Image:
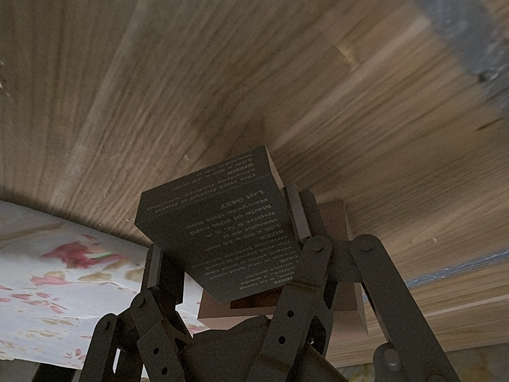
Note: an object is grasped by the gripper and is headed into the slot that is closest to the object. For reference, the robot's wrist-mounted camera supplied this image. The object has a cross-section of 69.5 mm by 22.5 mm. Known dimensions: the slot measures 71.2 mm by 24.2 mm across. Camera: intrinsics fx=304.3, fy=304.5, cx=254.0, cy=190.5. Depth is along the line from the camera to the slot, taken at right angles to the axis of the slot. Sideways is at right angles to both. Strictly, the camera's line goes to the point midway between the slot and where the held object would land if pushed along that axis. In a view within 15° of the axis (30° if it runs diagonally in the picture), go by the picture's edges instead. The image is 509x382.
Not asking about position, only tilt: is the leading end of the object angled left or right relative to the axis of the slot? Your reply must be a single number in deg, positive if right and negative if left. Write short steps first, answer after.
Leading end at [266, 275]
50 mm back along its center line: [235, 233]
If it were straight, that would be at [235, 235]
The difference has a component of 1.9 px right
At about 1.79 px/mm, that's 1.9 / 1.79 = 1.1 mm
Its back end leans asin(1.1 / 50) = 1° that way, so its leading end points left
So: -1

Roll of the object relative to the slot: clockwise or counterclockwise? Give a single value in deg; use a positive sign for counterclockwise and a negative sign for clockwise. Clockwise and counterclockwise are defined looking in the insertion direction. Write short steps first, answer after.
Across its leading end, its midline runs from [219, 289] to [315, 259]
Matched to the slot, that would run from [220, 279] to [317, 269]
So it's rolled about 12° counterclockwise
So: 12

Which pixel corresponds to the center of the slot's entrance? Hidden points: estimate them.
[276, 289]

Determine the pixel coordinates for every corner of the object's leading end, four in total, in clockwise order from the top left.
[219, 275], [311, 245], [320, 274], [219, 304]

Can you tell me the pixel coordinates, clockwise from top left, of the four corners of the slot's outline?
[234, 277], [325, 268], [328, 303], [229, 309]

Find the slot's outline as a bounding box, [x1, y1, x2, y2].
[229, 268, 328, 309]

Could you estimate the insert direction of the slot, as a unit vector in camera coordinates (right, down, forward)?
[0.38, 0.63, 0.68]

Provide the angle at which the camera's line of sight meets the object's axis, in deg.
35°

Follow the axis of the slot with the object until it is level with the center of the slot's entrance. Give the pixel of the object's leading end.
[275, 287]

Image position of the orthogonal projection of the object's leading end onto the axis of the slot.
[267, 277]
